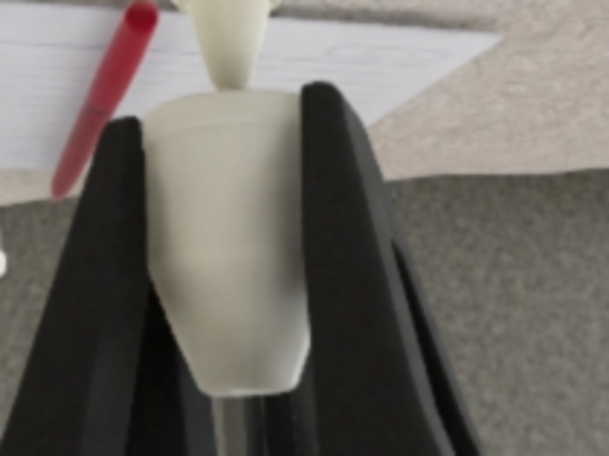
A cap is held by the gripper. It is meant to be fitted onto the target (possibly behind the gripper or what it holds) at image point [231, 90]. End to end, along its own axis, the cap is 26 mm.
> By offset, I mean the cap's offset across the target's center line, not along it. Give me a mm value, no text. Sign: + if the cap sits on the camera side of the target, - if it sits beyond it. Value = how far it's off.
-1.7

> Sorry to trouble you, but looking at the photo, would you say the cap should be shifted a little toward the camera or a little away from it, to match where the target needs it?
toward

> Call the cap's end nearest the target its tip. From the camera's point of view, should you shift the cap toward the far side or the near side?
The near side
